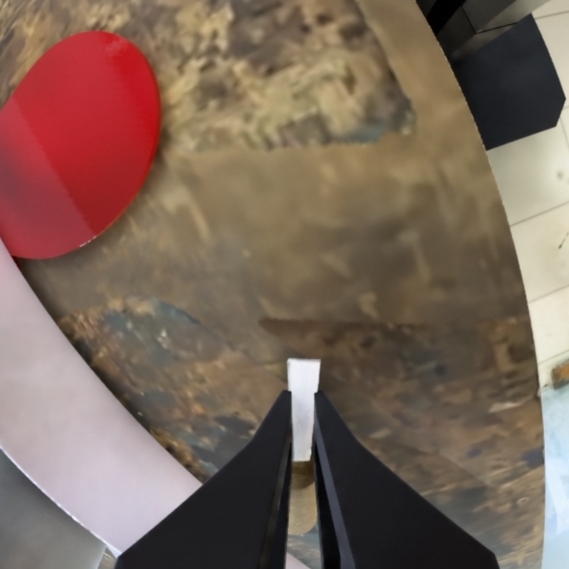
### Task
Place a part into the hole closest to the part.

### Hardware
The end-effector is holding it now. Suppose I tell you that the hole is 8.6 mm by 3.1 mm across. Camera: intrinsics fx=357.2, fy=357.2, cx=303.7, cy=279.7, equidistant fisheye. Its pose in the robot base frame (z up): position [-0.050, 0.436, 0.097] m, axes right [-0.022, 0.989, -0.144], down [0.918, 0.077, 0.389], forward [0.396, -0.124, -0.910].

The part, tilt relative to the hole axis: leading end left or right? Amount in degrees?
left, 1°
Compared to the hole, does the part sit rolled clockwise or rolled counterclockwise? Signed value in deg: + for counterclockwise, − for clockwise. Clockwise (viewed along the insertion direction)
0
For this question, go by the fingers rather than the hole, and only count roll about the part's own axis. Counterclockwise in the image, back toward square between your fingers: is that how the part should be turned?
Yes
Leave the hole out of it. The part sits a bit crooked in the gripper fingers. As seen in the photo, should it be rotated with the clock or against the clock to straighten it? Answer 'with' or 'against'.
against
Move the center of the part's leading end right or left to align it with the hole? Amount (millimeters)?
left, 2.3 mm
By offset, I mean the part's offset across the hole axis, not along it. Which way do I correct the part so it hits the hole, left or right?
left
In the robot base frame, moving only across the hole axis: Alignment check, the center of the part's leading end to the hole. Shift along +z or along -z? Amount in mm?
+z, 0.6 mm
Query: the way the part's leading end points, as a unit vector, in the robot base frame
[0.98, 0.03, 0.20]
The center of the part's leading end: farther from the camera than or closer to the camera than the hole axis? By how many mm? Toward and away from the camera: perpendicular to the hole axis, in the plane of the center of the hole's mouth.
farther, 0.2 mm
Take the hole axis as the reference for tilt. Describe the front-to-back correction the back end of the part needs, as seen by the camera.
Leaning toward the camera
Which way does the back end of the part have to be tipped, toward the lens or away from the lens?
Toward the lens
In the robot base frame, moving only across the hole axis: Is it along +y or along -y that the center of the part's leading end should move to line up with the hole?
-y
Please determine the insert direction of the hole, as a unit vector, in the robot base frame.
[1.00, 0.01, 0.00]
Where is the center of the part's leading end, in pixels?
(301, 460)
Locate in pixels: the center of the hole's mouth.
(294, 470)
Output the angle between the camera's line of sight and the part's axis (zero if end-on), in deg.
49°
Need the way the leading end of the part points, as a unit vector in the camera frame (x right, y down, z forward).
[-0.02, 0.98, 0.20]
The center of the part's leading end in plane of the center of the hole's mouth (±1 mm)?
no
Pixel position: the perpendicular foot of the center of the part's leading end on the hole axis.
(293, 460)
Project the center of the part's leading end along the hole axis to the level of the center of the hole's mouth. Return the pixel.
(301, 469)
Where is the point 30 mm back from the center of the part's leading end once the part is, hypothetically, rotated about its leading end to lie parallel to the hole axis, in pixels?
(301, 395)
